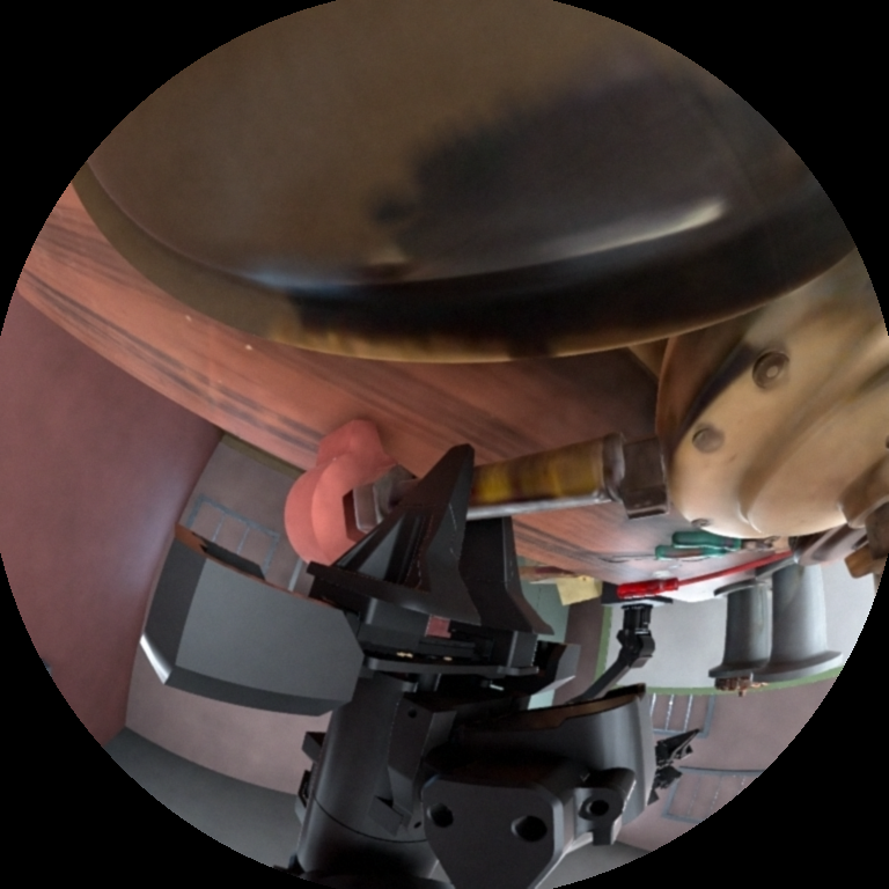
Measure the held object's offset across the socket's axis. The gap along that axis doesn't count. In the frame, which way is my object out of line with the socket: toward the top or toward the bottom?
top

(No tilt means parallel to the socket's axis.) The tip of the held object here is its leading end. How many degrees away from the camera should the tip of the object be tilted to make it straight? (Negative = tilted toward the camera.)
4.0°

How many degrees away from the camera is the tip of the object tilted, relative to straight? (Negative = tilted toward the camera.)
-4.0°

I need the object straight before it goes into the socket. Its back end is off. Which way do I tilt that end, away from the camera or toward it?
Toward the camera.

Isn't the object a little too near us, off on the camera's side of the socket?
No

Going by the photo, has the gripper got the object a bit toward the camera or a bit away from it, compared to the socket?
A bit away from the camera, 2.7 mm.
